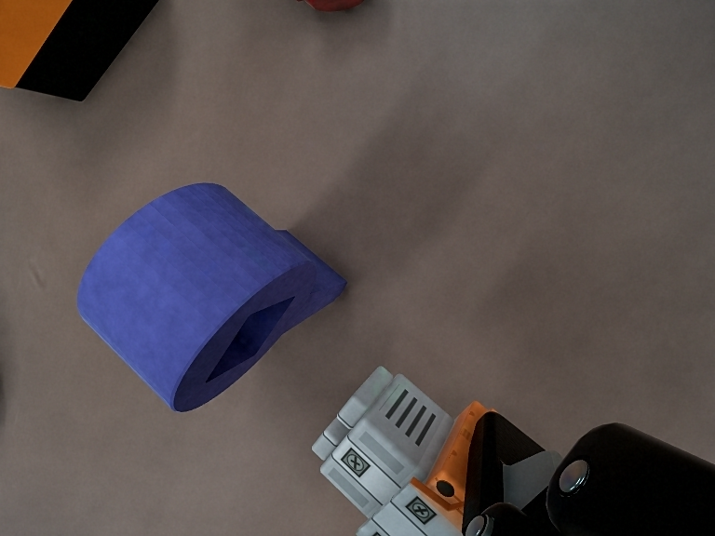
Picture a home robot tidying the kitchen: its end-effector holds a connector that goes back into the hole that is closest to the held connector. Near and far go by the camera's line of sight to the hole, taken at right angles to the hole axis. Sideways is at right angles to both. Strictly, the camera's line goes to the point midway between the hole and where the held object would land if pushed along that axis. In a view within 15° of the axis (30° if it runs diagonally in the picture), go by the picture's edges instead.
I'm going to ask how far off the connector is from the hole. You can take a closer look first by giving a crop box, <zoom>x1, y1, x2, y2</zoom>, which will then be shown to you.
<zoom>140, 176, 500, 536</zoom>
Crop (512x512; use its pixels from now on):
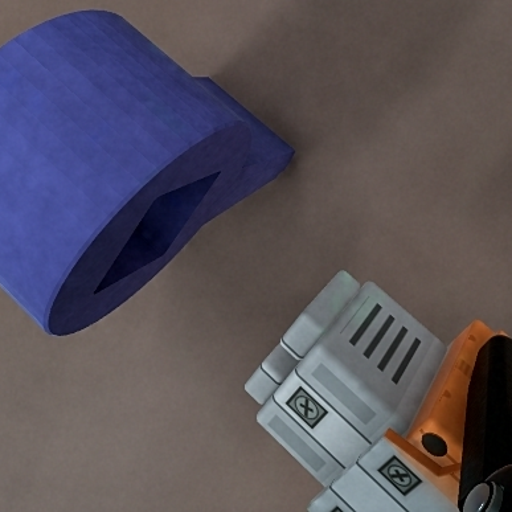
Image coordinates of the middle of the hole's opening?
[160, 229]
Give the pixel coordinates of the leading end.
[292, 327]
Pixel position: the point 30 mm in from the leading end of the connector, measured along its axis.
[429, 452]
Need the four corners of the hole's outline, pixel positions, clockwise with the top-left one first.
[156, 197], [222, 169], [164, 254], [91, 296]
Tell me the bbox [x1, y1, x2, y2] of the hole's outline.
[91, 169, 222, 296]
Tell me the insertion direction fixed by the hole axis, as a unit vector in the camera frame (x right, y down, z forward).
[-0.75, -0.63, 0.19]
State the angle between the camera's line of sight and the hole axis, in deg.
75.1°
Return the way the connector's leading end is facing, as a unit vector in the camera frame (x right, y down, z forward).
[-0.75, -0.63, 0.20]
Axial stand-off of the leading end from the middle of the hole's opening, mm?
29.5 mm
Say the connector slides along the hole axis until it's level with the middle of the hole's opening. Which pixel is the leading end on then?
[171, 216]
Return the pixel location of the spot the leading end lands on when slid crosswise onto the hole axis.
[281, 340]
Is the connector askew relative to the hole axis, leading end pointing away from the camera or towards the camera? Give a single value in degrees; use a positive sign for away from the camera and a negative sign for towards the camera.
+0.9
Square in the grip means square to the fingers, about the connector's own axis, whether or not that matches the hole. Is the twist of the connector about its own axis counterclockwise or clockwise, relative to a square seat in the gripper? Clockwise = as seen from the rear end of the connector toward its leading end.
counterclockwise
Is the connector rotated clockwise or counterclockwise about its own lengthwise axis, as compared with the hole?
counterclockwise
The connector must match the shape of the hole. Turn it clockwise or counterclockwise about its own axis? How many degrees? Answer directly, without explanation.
clockwise, 11.5°
